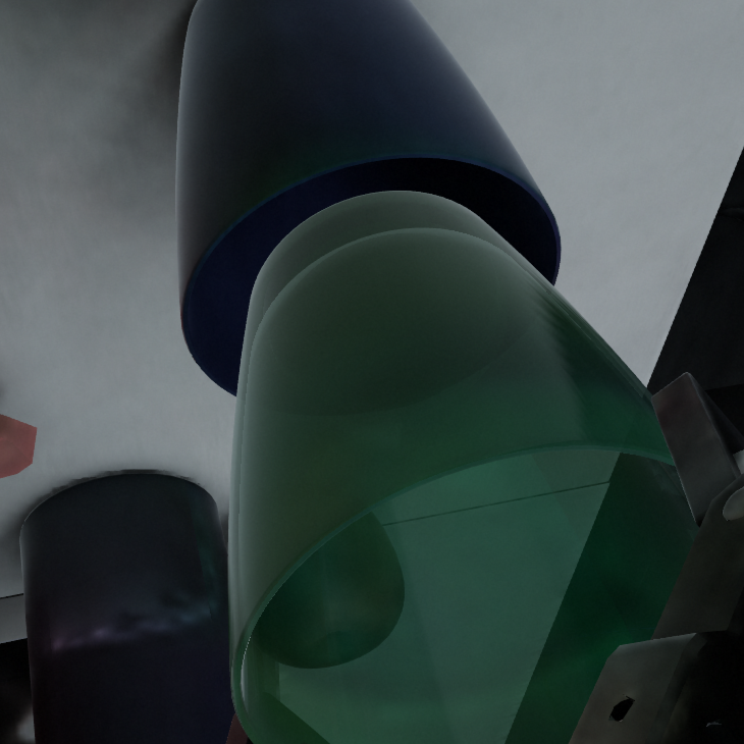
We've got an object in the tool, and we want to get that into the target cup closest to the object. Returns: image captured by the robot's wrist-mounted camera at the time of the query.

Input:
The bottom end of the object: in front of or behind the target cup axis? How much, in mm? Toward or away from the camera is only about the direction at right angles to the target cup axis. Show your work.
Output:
Leading end at (382, 305), target cup at (378, 297)
Gap along the axis ≈ 11.6 mm
Pushed straight in, it lands at (368, 259)
Its miss has a component of 39.1 px toward the viewer
Scale that way ≈ 3.2 px/mm
Offset = 39.1 / 3.2 = 12.2 mm
Final answer: in front, 12.2 mm

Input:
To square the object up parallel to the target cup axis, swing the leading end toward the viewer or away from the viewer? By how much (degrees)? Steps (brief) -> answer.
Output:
If it were straight, the object would be seen about 53° from end-on
It's seen about 39° from end-on
Its tail end leans 53 - 39 = 14° toward the viewer, so its leading end points away from the viewer
Final answer: toward, 14°
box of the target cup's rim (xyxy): [189, 160, 554, 406]
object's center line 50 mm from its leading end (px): (454, 486)
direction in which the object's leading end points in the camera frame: [-0.30, -0.68, 0.67]
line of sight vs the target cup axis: 52°
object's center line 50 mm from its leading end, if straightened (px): (453, 530)
